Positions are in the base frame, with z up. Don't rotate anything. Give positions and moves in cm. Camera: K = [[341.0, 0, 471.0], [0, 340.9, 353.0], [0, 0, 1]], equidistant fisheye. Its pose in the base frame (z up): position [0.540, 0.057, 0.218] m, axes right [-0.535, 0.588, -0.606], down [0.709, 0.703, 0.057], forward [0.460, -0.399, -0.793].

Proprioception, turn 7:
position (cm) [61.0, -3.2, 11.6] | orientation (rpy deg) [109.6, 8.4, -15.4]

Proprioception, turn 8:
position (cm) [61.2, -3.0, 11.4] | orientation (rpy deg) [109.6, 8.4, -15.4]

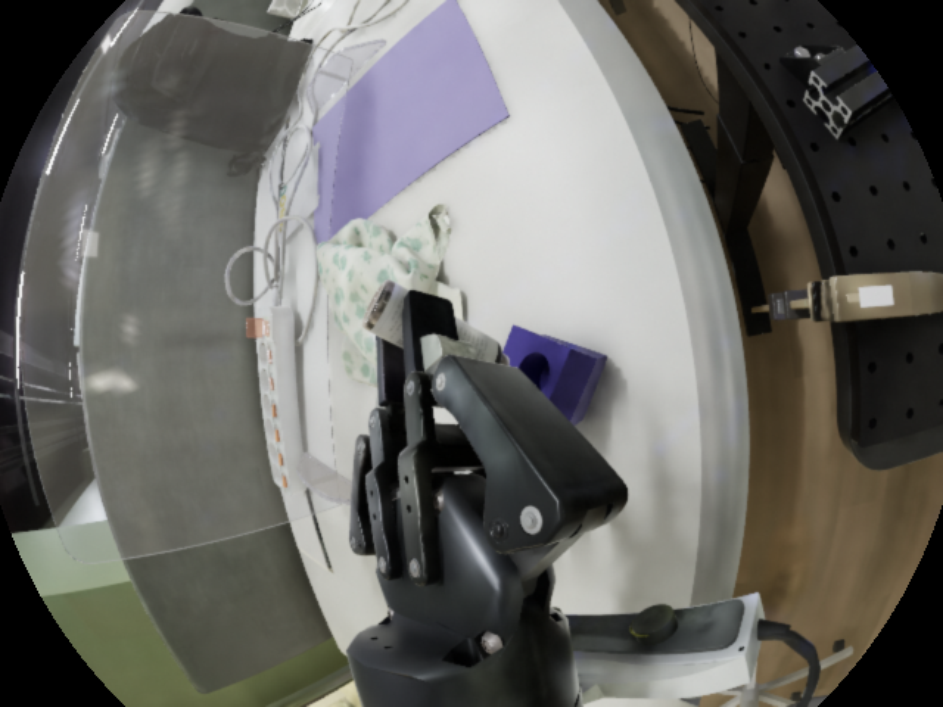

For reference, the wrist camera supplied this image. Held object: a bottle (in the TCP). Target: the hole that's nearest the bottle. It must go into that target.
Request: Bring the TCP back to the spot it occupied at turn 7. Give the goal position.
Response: [61.0, -3.2, 11.6]
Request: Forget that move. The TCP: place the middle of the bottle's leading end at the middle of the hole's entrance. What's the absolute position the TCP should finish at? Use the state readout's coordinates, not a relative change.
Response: [61.2, -2.3, 8.6]
